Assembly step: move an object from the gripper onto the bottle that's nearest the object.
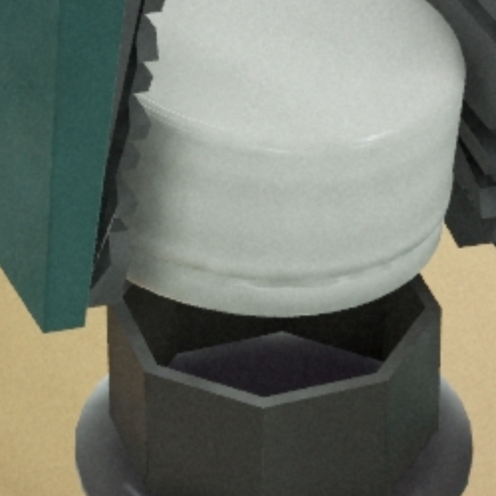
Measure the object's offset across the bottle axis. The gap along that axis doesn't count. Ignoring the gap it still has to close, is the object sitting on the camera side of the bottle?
No

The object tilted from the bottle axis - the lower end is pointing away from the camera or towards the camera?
towards

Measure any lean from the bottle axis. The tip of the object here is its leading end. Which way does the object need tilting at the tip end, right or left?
Right
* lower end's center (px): [248, 205]
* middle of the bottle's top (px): [272, 301]
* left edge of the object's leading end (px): [53, 186]
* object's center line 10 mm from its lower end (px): [260, 116]
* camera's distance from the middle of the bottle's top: 37.7 cm
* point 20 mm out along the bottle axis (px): [274, 128]
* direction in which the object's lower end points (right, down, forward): [-0.10, 0.82, 0.56]
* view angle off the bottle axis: 52°
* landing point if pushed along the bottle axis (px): [247, 270]
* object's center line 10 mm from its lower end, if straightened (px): [249, 118]
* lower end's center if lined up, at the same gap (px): [273, 235]
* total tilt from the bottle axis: 7°
